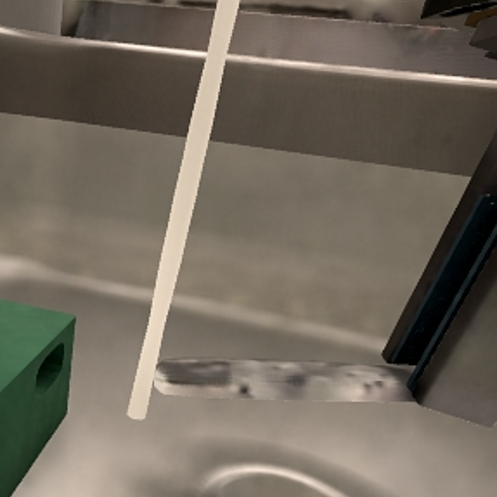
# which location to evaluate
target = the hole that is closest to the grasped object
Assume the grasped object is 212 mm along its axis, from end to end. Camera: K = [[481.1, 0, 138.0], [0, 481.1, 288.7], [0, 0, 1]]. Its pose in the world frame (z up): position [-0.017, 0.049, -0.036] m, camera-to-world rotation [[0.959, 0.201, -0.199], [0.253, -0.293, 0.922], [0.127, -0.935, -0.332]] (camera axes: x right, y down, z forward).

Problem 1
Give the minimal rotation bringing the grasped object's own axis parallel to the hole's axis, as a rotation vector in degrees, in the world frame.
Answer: [0, 9, -6]

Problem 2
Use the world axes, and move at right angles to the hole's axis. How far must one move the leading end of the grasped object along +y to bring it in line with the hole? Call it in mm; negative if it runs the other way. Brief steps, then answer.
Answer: Move toward the bottom of the picture ≈ 5.5 mm, along [0.01, -0.51, -0.86]
Move to the far side ≈ -9.7 mm, along [-0.02, 0.86, -0.51]
y: 5.5 × -0.51 + -9.7 × 0.86 = -11.1 mm
Answer: -11.1

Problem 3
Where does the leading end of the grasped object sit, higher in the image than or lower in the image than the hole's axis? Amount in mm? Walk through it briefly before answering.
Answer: Leading end at (155, 375), hole at (50, 369)
Gap along the axis ≈ 29.5 mm
Pushed straight in, it lands at (64, 354)
Its miss has a component of 18.5 px toward the top of the picture
Scale that way ≈ 3.34 px/mm
Offset = 18.5 / 3.34 = 5.5 mm
Answer: 5.5 mm higher

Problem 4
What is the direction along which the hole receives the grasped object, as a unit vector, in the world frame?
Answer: [-1.00, -0.03, 0.00]

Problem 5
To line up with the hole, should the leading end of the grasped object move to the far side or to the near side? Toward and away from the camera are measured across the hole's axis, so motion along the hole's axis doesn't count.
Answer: Near side

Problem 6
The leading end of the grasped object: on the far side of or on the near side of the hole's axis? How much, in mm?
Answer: 9.7 mm to the far side

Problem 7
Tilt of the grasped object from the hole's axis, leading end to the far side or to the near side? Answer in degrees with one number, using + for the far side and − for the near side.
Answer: 0

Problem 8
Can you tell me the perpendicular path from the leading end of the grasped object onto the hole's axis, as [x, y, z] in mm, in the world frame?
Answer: [0.3, -11.2, 0.1]

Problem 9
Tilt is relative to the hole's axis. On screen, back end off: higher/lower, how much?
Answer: Higher, 11°

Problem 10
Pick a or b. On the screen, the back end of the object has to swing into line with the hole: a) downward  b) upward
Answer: a

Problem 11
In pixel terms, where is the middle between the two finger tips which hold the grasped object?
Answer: (431, 386)

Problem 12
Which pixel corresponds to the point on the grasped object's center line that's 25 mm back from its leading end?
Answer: (239, 377)

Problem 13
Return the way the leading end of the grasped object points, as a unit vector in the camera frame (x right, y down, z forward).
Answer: [-0.99, -0.01, 0.14]

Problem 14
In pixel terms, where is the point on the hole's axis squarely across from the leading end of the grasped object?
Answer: (147, 392)

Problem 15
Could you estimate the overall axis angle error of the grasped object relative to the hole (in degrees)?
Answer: 11
